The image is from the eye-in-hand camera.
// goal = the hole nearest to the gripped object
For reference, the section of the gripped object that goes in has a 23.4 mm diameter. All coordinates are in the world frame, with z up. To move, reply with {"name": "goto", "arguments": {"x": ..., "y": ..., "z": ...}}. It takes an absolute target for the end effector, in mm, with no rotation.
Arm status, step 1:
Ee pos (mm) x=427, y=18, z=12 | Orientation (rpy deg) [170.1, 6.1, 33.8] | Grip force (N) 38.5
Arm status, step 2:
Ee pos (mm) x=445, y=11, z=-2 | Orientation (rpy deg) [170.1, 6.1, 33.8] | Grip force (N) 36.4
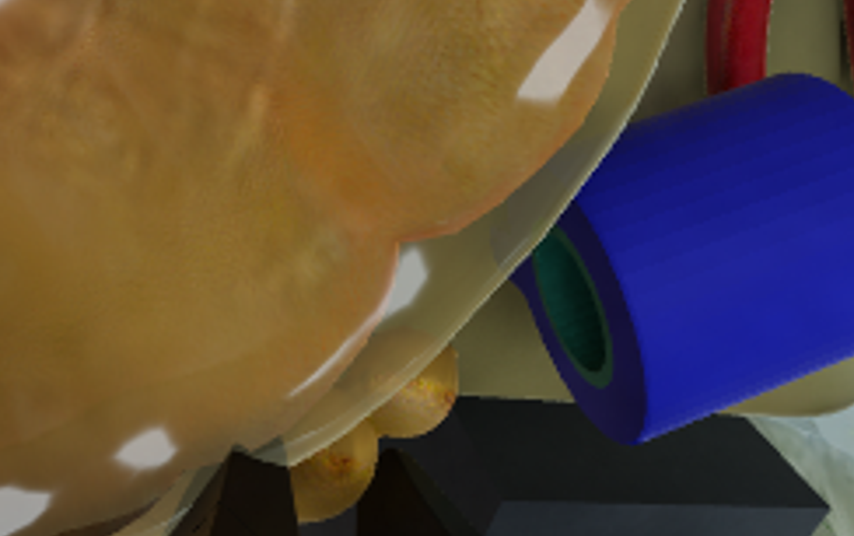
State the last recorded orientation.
[170.1, 6.1, 33.8]
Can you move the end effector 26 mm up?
{"name": "goto", "arguments": {"x": 445, "y": 11, "z": 24}}
